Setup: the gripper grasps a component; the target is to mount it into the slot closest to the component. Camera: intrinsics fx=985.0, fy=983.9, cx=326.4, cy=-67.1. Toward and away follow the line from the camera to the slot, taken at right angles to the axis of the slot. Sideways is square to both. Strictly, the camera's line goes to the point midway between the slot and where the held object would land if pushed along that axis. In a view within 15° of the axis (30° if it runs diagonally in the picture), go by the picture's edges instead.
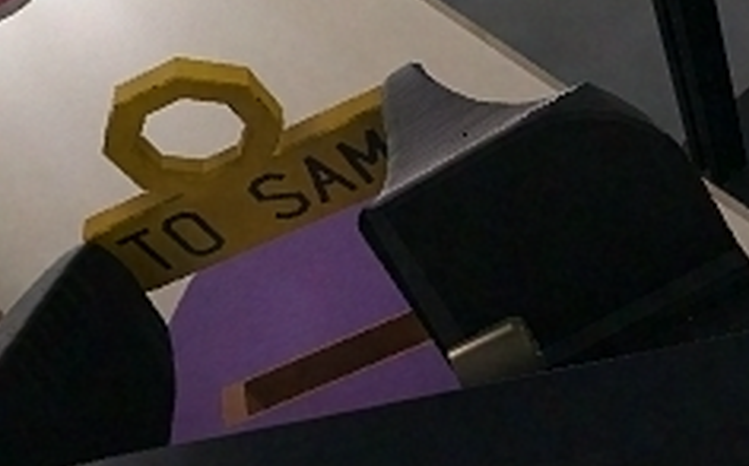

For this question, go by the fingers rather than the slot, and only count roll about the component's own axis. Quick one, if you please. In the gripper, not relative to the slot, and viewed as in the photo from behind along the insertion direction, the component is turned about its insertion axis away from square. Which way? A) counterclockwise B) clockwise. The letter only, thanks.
B
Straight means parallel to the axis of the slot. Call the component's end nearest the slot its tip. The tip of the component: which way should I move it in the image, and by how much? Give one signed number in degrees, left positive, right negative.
6.9°
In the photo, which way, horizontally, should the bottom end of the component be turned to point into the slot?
Left
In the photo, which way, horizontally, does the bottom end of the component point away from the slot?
Right
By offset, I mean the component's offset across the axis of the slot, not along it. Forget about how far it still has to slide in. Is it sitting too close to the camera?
No
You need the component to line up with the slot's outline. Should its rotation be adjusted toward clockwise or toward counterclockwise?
It should be adjusted toward counterclockwise.
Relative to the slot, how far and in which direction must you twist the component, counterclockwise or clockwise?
Twist it 5.9° counterclockwise.
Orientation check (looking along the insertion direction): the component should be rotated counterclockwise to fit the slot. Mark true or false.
True
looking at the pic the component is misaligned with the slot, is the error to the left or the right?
to the left
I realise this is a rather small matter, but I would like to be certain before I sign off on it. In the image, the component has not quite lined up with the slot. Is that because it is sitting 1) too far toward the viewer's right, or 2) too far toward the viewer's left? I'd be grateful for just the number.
2
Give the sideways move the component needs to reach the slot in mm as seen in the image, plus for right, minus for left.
+3.6 mm
